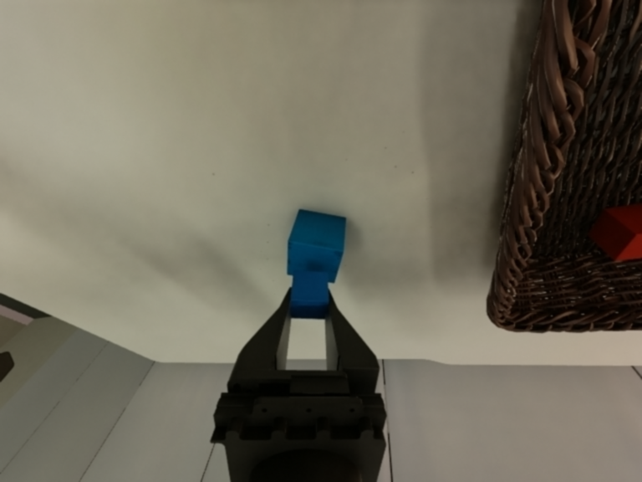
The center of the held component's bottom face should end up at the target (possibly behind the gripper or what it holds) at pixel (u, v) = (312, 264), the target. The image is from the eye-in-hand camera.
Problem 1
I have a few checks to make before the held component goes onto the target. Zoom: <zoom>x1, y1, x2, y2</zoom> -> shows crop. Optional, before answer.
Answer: <zoom>260, 210, 390, 340</zoom>
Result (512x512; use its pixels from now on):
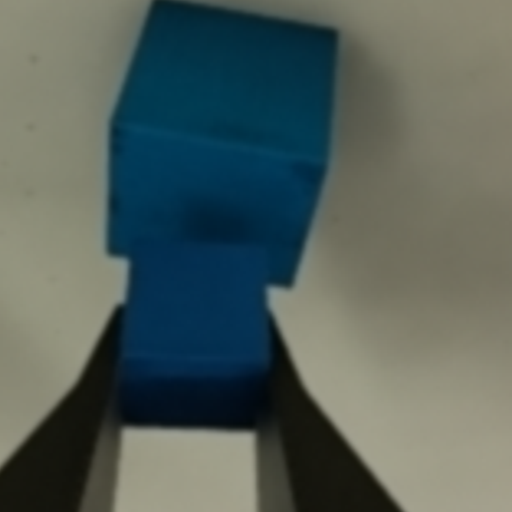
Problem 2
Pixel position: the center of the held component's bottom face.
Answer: (194, 280)
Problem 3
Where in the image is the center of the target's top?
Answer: (207, 214)
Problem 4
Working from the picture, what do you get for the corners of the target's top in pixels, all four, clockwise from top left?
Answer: (107, 122), (331, 163), (292, 292), (103, 257)
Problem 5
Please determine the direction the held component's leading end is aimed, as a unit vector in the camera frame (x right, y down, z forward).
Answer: [-0.01, -0.69, 0.72]
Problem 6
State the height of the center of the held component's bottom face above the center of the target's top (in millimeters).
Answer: 18
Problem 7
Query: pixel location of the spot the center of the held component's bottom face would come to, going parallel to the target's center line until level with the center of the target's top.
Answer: (207, 220)
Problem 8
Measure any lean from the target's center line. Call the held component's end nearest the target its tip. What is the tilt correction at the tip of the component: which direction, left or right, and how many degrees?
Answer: Right, 8°
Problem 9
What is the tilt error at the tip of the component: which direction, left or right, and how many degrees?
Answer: Left, 8°
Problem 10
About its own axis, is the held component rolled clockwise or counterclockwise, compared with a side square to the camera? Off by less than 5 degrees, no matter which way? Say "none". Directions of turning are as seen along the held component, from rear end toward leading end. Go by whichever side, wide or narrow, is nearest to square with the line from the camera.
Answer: none
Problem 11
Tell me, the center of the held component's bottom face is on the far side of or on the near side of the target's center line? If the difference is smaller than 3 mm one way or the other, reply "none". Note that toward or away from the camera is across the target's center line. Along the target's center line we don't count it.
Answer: none
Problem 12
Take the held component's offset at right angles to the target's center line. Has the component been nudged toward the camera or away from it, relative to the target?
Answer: Away from it
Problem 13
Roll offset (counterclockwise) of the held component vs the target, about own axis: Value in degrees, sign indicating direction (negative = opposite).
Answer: 2
